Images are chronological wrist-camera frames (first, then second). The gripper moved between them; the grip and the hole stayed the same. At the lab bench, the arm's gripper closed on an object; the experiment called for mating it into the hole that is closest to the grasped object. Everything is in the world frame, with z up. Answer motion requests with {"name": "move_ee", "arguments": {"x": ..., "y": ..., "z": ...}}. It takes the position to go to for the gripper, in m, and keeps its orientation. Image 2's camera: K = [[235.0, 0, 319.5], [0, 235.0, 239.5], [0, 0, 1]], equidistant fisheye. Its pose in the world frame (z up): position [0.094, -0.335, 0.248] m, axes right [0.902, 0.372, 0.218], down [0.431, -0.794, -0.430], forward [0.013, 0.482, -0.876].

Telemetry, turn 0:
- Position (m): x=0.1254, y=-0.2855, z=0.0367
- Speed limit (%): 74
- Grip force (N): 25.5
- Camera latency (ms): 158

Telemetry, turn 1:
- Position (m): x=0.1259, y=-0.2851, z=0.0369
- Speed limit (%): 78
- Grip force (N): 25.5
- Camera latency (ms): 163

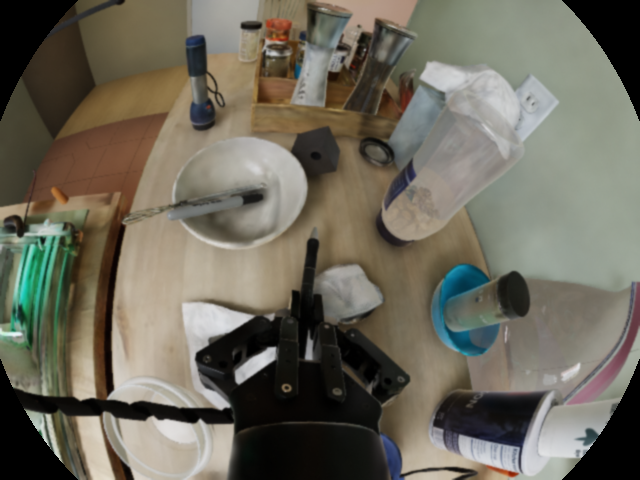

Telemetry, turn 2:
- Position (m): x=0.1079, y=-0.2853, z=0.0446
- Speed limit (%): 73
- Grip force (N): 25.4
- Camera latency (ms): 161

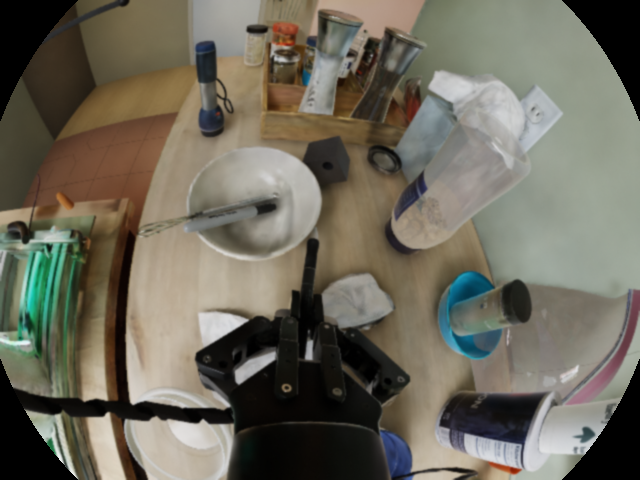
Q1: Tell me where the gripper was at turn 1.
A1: x=0.1259, y=-0.2851, z=0.0369
